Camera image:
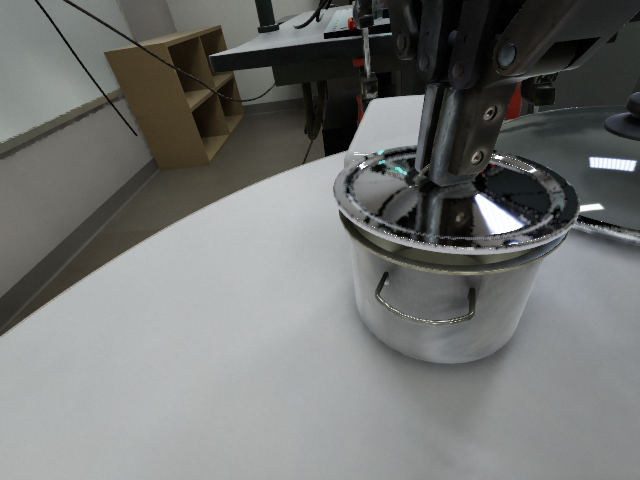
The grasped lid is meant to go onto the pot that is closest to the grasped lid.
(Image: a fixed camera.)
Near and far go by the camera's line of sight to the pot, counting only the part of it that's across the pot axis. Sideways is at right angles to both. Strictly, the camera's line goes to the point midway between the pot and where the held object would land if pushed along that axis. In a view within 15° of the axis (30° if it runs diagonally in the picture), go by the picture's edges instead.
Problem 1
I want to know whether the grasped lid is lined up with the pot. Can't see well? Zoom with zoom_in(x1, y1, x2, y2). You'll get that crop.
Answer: zoom_in(240, 40, 630, 430)
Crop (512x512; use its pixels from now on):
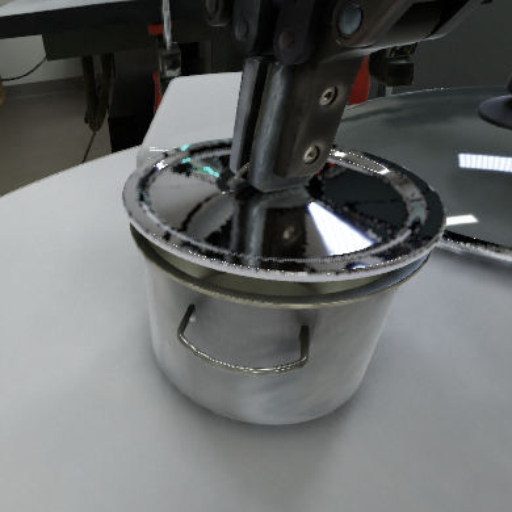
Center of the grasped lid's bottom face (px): x=266, y=194
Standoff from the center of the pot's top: 5.8 mm
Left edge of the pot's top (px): x=134, y=199
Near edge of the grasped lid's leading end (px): x=256, y=279
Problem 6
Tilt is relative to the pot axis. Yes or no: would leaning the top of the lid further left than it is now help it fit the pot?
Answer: yes
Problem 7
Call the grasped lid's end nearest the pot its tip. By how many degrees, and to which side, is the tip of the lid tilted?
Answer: 2° to the left
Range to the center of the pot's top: 15.9 cm
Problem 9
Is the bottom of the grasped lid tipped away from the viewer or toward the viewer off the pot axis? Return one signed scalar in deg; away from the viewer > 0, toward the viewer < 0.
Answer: -4
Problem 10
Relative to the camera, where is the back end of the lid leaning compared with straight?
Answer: Away from the camera
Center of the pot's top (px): x=266, y=207
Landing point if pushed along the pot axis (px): x=264, y=208
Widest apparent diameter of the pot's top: 307 px
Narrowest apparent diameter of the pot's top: 154 px
